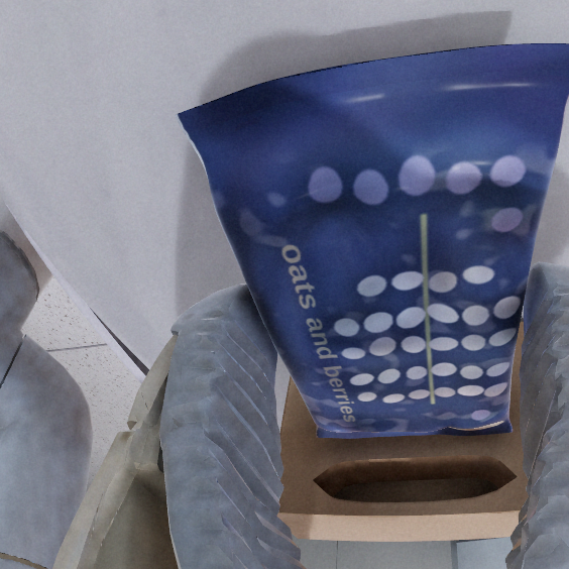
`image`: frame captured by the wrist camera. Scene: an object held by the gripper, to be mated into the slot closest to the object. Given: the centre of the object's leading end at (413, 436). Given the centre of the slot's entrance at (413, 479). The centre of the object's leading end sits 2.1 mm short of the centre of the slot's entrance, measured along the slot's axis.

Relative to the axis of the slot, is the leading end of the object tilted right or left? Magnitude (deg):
right, 1°
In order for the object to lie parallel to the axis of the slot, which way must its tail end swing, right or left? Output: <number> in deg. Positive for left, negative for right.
-1
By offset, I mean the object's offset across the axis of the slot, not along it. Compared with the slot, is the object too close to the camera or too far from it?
Too far
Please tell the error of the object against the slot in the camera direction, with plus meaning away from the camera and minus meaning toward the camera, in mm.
+14.6 mm
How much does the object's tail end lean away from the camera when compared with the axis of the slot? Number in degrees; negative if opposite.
0
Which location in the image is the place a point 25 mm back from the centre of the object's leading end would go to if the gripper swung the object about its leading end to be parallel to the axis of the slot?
(408, 399)
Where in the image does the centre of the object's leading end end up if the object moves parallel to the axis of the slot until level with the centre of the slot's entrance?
(413, 439)
